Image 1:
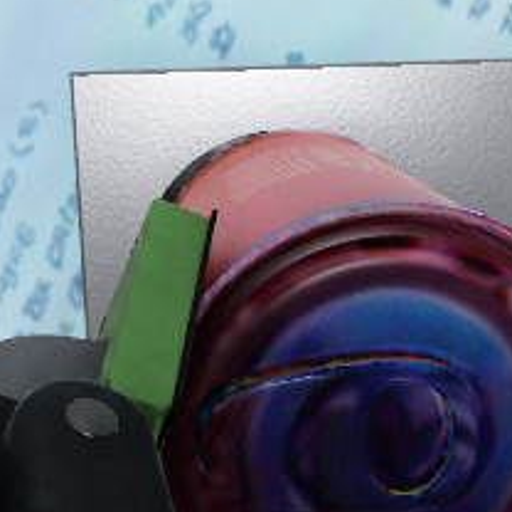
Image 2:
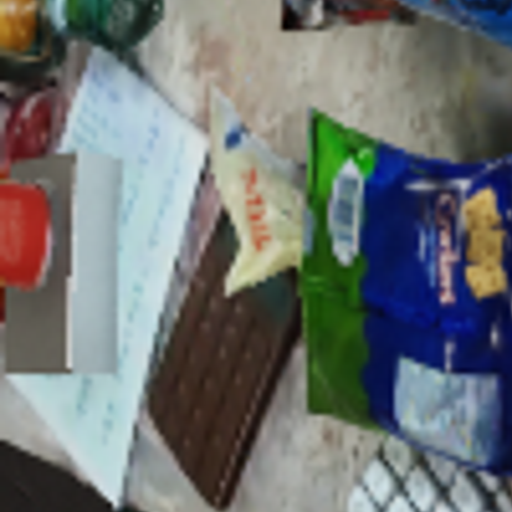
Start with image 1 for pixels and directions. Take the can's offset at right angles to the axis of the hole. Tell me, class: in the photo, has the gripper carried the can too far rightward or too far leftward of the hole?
It has carried it too far rightward.

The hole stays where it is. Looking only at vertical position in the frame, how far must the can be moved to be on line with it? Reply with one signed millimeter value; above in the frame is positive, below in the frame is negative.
-1.4 mm

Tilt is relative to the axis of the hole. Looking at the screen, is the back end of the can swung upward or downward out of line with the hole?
downward

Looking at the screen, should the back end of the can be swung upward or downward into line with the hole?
upward
